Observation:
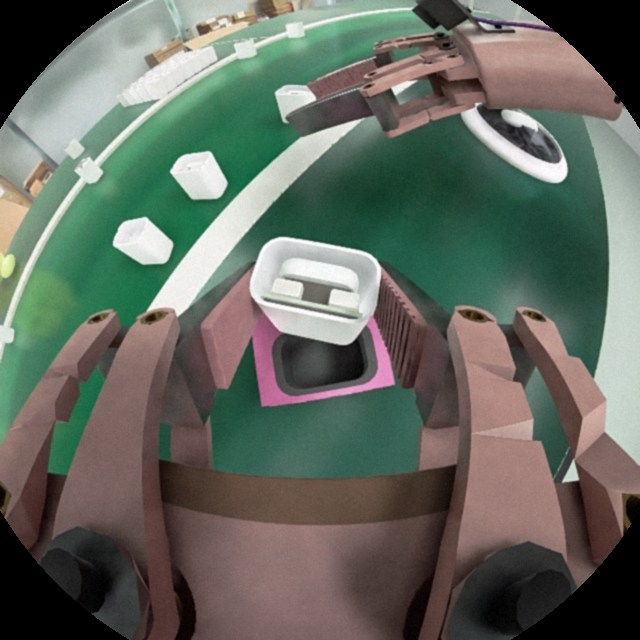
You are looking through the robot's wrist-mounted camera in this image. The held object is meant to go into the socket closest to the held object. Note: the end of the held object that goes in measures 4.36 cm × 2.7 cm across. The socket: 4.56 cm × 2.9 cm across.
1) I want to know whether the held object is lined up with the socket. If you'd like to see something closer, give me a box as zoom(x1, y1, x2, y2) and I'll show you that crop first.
zoom(210, 210, 450, 450)
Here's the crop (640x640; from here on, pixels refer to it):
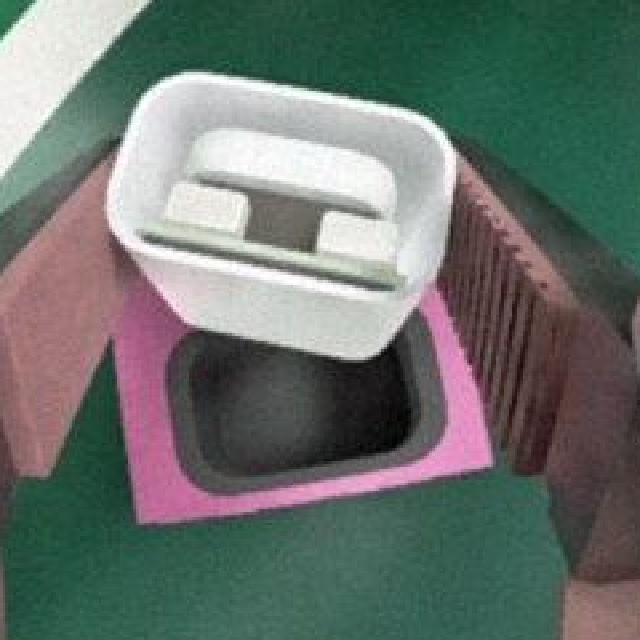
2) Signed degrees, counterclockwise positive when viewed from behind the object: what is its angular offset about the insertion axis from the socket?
-22
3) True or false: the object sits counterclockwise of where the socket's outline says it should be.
False.
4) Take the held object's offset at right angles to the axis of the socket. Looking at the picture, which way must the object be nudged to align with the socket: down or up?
Down
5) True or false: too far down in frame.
False
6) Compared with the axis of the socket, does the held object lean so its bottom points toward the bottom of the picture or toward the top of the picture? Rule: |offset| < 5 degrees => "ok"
ok
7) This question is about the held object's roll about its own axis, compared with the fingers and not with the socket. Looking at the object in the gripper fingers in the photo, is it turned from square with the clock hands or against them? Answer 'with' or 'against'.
with
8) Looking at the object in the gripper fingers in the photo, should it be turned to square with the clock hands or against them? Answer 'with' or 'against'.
against
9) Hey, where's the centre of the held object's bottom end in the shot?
(287, 278)
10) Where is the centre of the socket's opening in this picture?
(303, 394)
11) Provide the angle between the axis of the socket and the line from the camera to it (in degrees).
7
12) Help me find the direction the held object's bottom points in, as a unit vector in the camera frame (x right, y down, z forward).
[0.01, 0.26, 0.96]
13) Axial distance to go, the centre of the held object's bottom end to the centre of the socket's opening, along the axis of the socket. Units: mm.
Unclear from nearly end-on: roughly 2 to 17 mm. A look from the side would help.
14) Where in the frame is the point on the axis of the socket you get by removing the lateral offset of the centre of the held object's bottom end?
(298, 389)
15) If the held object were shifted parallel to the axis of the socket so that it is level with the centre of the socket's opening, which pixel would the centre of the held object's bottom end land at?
(293, 293)
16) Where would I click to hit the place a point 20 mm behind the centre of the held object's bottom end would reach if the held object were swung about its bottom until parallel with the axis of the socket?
(274, 247)
